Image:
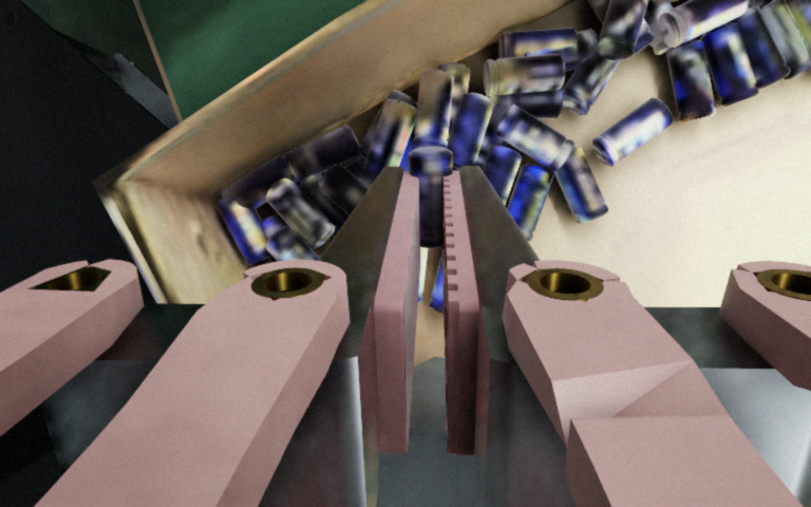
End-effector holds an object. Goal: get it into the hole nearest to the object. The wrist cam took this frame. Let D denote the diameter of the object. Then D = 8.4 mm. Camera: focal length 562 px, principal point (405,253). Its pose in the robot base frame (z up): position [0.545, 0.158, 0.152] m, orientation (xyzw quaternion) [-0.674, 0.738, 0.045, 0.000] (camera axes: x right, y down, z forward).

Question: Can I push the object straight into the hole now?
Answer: No. Swing the object's back end 18.9 deg farther from the camera, pivoting on its leading end. Move the object 7.3 mm right and 4.5 mm closer to the camera. Then guide it straight in.

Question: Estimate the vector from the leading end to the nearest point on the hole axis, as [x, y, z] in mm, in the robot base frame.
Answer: [-0.5, -7.2, 4.7]

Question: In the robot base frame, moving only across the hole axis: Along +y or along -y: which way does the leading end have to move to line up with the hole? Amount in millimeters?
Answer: 7.2 mm -y

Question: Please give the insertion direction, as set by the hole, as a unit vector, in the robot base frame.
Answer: [-1.00, 0.07, 0.00]

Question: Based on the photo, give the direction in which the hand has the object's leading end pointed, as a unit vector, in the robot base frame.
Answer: [-0.94, 0.07, -0.32]

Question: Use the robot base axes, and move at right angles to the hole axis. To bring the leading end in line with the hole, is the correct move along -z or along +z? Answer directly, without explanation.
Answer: +z
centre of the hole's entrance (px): (472,410)
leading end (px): (432,242)
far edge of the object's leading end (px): (432,234)
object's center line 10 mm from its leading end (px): (431,193)
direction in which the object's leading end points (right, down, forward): [0.04, 0.92, 0.38]
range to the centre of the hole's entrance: 11.3 cm
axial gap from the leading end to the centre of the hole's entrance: 32.3 mm
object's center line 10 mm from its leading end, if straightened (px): (431,191)
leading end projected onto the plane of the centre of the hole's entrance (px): (434,402)
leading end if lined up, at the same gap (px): (470,242)
